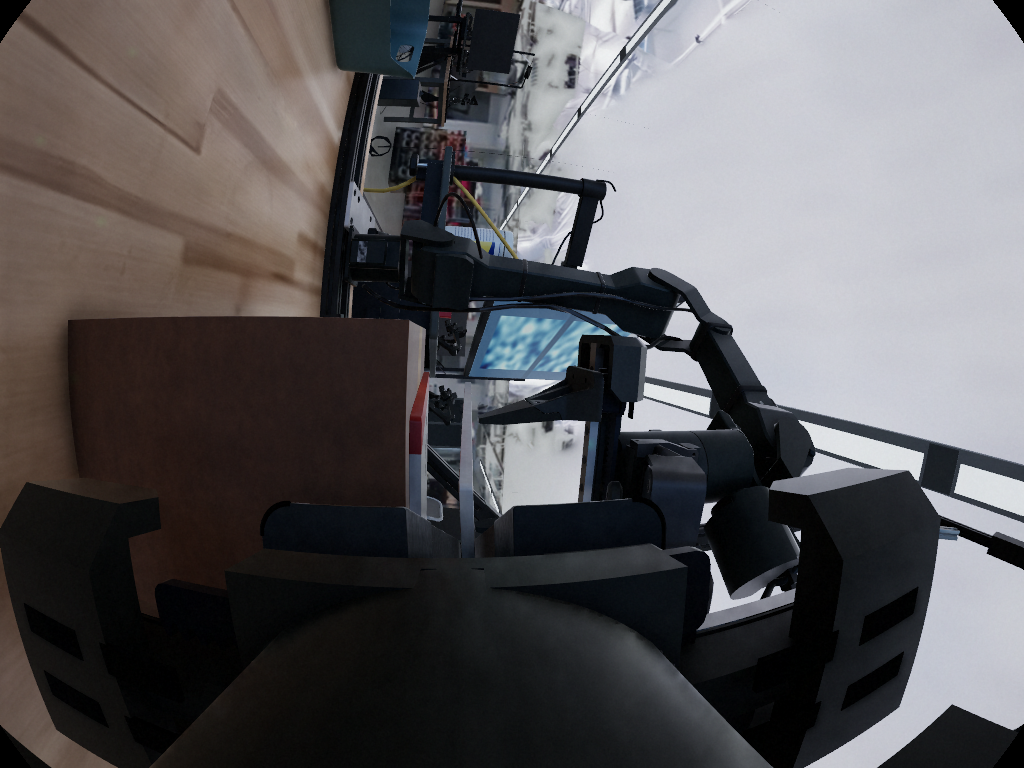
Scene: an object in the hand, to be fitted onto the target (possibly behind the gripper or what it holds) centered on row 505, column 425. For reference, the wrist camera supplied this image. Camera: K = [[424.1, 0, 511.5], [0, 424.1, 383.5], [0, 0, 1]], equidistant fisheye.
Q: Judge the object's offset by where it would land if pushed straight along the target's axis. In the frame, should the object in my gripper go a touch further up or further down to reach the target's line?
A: up
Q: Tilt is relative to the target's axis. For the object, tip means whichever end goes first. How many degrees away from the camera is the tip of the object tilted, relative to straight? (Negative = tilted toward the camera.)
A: 6°
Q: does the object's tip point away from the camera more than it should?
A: yes
